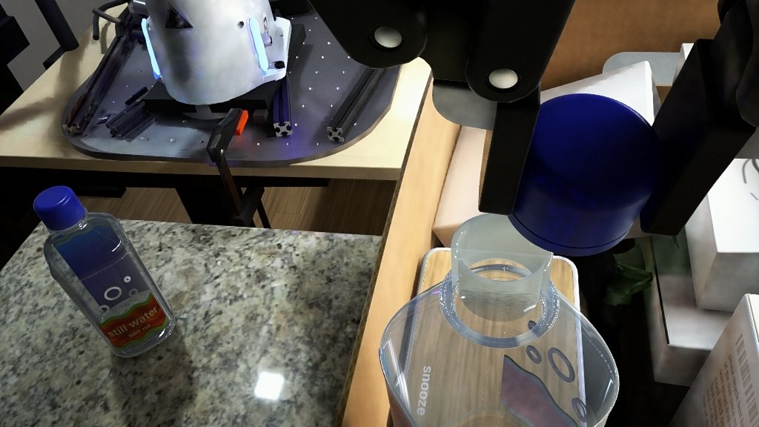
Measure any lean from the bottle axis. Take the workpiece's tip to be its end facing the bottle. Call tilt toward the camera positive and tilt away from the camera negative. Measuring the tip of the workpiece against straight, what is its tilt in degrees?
-13°
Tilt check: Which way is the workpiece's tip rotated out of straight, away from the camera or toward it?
The tip is rotated 13° away from the camera.
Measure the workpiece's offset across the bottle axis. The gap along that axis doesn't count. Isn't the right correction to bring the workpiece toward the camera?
Yes
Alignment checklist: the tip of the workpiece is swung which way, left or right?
left
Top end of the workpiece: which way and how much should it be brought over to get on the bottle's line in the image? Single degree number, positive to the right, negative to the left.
-6°
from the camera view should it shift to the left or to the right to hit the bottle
to the left
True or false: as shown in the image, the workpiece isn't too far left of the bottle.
True
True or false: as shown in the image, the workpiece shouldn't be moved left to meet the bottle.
False
